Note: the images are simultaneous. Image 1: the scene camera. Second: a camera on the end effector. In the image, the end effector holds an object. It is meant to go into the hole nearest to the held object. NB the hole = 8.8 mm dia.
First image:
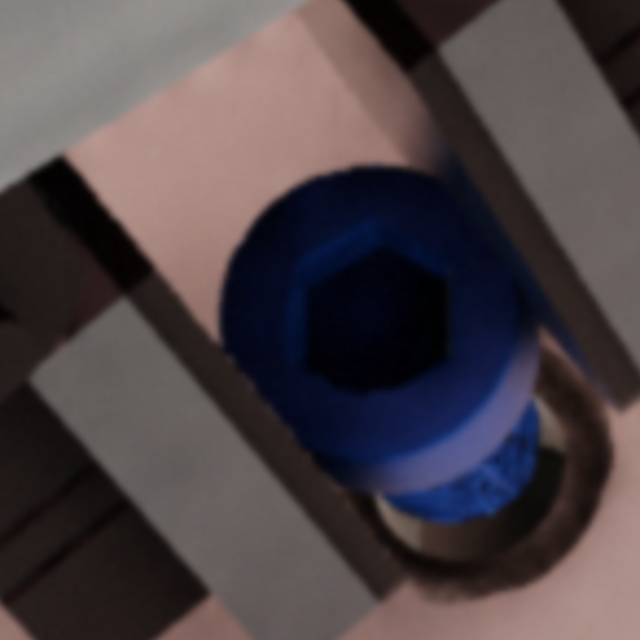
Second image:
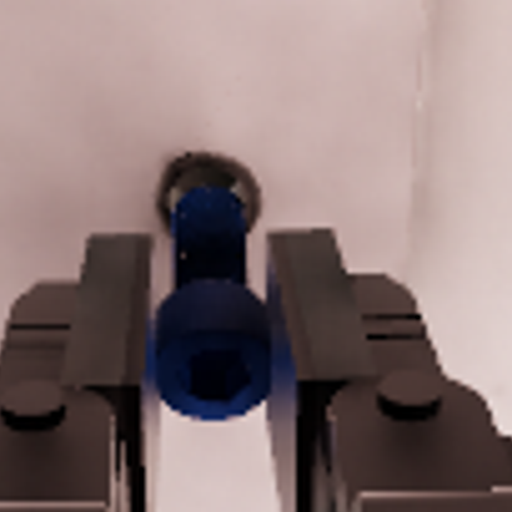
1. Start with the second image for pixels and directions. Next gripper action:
Swing the object's tail end 10 deg toward the viewer, pivoting on its leading end. Then slide it straight in.
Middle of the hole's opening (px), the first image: [468, 466]
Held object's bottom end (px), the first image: [448, 435]
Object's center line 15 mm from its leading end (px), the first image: [406, 370]
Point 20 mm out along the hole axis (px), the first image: [367, 316]
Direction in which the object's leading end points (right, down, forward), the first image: [0.13, 0.17, 0.98]
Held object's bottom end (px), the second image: [208, 212]
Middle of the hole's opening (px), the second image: [206, 201]
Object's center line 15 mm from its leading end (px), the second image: [211, 294]
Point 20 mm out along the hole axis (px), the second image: [212, 283]
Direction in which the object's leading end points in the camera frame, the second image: [-0.01, -0.51, 0.86]
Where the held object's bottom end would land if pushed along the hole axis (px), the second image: [207, 199]
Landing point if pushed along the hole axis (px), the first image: [465, 460]
